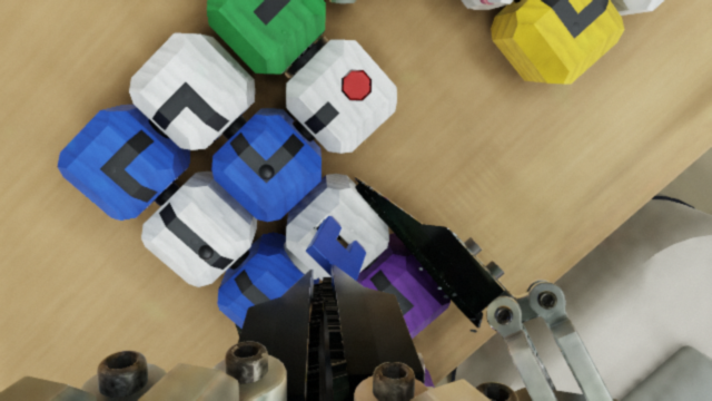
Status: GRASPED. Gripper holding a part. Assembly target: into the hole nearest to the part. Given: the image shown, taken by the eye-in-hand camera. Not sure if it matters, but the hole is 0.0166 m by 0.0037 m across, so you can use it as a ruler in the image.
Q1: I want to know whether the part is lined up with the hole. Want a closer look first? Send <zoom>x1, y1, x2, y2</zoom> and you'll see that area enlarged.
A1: <zoom>260, 160, 400, 300</zoom>
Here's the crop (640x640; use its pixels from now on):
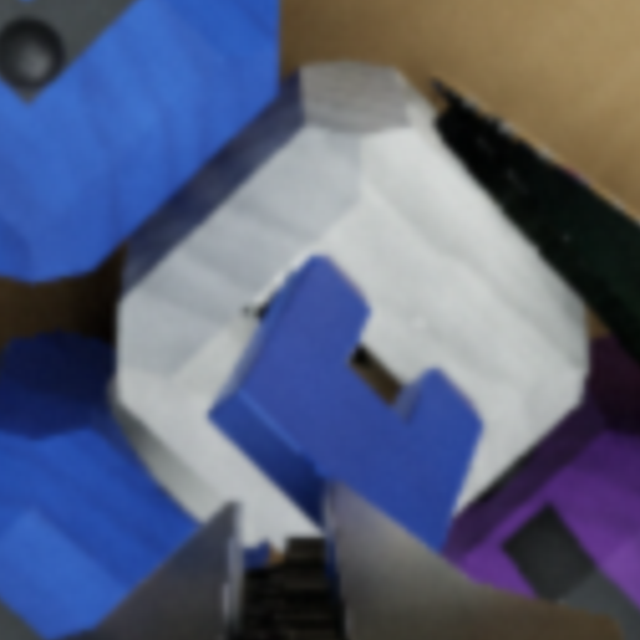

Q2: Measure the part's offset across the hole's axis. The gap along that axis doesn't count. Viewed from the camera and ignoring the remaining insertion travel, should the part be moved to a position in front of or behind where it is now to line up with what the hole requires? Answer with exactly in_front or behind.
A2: behind

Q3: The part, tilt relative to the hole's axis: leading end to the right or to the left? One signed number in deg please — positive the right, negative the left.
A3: 16

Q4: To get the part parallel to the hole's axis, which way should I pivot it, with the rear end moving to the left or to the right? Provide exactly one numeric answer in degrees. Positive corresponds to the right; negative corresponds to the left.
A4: 16

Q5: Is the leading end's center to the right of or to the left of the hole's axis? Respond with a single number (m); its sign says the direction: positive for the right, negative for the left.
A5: 0.0030

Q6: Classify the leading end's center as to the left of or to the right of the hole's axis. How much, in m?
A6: Right, 0.0030 m

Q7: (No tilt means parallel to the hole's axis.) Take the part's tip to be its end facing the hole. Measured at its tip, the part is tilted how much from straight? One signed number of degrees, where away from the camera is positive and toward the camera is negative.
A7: -4°

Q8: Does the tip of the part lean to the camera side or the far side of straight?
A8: It leans to the camera side, by 4°.

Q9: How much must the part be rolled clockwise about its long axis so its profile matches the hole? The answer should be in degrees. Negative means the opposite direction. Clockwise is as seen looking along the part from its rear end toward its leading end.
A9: 1
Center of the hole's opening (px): (357, 378)
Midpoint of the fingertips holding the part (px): (293, 491)
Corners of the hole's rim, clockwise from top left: (253, 315), (293, 277), (458, 439), (418, 476)
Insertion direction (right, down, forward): [-0.08, -0.27, 0.96]
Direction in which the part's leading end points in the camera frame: [0.18, -0.37, 0.91]
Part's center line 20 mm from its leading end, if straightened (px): (416, 448)
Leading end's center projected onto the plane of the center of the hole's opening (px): (387, 293)
